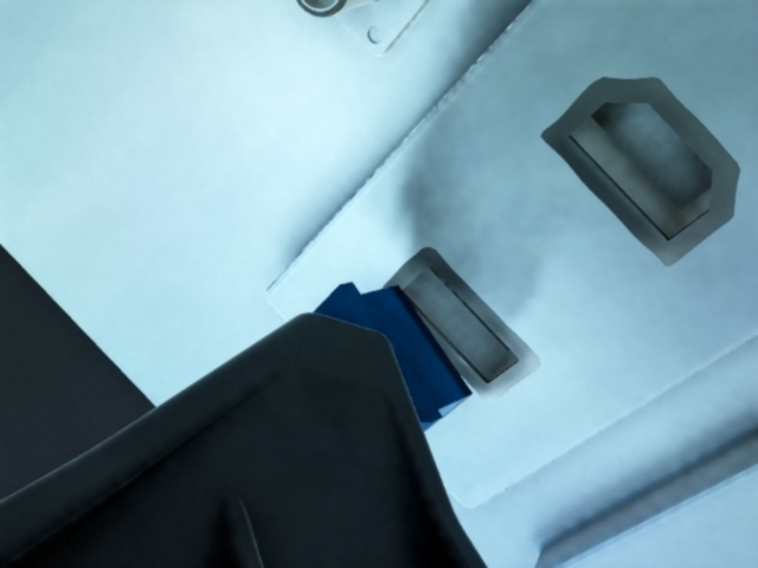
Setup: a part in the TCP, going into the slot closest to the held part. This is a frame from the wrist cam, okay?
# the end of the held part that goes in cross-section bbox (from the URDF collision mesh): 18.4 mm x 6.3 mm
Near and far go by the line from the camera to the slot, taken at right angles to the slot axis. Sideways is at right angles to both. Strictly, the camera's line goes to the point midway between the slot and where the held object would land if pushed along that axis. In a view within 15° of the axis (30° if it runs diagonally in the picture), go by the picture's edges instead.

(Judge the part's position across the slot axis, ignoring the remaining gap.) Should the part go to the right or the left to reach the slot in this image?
The right

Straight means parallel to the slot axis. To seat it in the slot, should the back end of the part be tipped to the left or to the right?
right

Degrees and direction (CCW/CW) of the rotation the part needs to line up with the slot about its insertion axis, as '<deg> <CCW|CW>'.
3 CW

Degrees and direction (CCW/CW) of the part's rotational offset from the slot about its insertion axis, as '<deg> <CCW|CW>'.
3 CCW

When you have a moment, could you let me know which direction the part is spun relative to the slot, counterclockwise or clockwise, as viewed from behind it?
Counterclockwise

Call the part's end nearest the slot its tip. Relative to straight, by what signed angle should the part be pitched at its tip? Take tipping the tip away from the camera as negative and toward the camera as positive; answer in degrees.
+3°

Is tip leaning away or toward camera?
away
